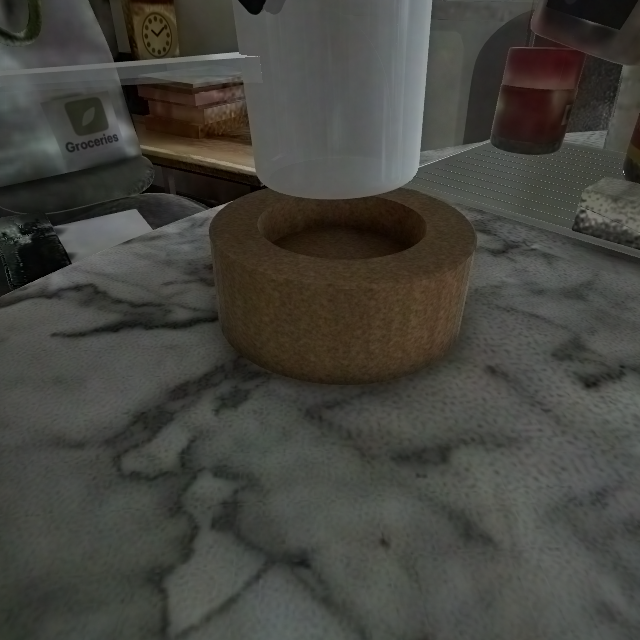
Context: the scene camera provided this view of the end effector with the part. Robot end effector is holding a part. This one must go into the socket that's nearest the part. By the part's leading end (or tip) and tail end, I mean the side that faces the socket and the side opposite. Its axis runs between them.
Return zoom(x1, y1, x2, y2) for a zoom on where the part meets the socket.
zoom(150, 0, 540, 390)
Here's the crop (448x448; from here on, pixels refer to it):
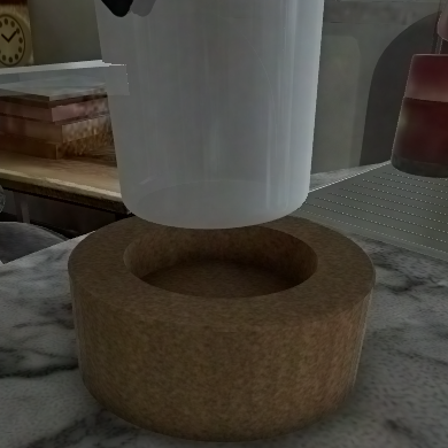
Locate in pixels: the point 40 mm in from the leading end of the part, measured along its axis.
[211, 8]
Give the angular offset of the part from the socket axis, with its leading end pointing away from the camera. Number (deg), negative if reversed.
-1
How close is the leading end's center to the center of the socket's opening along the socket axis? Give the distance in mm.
14.7 mm
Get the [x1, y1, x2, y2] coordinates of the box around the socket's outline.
[123, 221, 317, 298]
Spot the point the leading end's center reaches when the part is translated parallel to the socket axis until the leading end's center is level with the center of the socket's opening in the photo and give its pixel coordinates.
[213, 258]
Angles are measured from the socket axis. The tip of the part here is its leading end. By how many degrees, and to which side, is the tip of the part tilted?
3° to the right
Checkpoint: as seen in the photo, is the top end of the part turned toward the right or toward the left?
left
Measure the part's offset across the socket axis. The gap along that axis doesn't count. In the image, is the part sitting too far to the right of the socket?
No
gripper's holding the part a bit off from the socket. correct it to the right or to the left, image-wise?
to the right
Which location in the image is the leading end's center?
[215, 202]
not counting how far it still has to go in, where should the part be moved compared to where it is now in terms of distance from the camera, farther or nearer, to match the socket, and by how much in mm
farther, 2.9 mm
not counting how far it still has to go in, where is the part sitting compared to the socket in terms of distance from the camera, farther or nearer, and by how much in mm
nearer, 2.9 mm
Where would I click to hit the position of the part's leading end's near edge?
[213, 233]
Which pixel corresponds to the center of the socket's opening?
[220, 254]
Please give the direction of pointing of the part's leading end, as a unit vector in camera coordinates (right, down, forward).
[0.04, 0.84, 0.54]
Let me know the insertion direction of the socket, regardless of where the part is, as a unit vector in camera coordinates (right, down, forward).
[-0.02, 0.84, 0.55]
